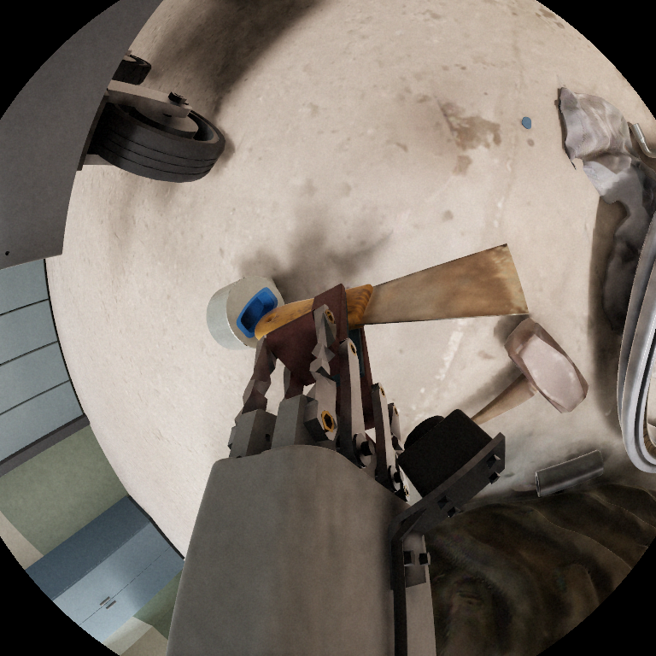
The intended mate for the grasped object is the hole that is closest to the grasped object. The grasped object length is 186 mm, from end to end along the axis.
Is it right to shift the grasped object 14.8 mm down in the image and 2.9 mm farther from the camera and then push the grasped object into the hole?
Not yet. That move goes the wrong way. Tilt the grasped object's back end 2° down in the image and 3° closer to the camera, pivoting on its leading end. Shift the grasped object 14.8 mm up in the image and 2.9 mm farther from the camera. Then guide it straight in.
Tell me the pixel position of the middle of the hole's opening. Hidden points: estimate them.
[258, 311]
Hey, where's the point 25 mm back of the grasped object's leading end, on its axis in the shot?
[283, 323]
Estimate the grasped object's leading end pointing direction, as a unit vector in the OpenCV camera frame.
[-0.78, 0.15, 0.61]
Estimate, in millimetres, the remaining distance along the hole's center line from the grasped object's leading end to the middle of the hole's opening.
6.9 mm
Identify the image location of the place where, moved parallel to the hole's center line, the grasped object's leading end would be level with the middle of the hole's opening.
[259, 329]
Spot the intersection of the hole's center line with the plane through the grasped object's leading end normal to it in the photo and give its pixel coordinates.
[262, 310]
